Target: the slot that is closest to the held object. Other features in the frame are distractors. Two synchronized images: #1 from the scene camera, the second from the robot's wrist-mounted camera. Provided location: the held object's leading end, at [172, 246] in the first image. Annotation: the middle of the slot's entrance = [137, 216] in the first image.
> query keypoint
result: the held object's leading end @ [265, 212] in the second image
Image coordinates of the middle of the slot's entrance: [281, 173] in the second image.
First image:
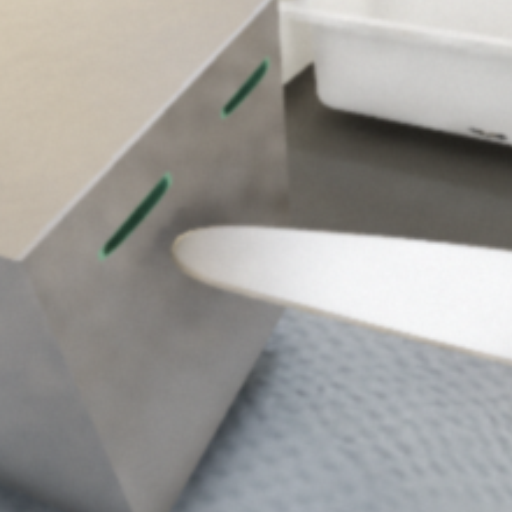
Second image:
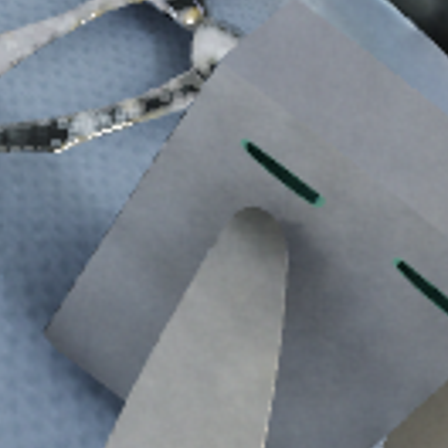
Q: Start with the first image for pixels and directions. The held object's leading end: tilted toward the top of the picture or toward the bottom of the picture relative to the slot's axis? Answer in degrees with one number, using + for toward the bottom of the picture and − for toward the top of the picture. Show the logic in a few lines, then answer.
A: Leading end at [172, 246]
30 mm back along its center line: [429, 291]
If it were straight, that would be at [421, 321]
The difference has a component of 31.6 px toward the top of the picture
At about 9.26 px/mm, that's 31.6 / 9.26 = 3.4 mm
Its tail end leans asin(3.4 / 30) = 7° that way, so its leading end points toward the bottom of the picture
Final answer: 7
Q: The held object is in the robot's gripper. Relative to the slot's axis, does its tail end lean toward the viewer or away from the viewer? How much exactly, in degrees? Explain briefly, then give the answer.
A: If it were straight, the held object would be seen about 63° from end-on
It's seen about 73° from end-on
Its tail end leans 73 - 63 = 10° away from the viewer, so its leading end points toward the viewer
Final answer: away, 10°
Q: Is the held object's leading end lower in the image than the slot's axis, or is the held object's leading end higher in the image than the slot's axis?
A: lower
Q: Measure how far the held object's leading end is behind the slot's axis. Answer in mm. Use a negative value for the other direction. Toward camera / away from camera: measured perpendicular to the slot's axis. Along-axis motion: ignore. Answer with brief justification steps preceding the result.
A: The first image: leading end at [172, 246], slot at [137, 216]
The second image: leading end at [265, 212], slot at [281, 173]
Let g be the gap along the axis, d the offset away from the first image's camera, and s the offset downward in the first image
s ≈ 2.2 mm
In the first image it looks 4.7 mm out along the axis: 0.86 g + 0.5 d - 0.01 s = 4.7
In the second image it looks 1.5 mm across the axis (right is positive): 0.64 d - 0.77 s = 1.5
Solving: g = 2.6 mm, d = 5.0 mm
Final answer: 5.0
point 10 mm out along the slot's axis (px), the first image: [217, 240]
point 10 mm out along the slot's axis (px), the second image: [259, 201]
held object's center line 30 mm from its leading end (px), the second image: [222, 352]
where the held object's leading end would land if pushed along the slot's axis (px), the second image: [270, 204]
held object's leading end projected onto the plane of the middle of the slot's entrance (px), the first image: [152, 240]
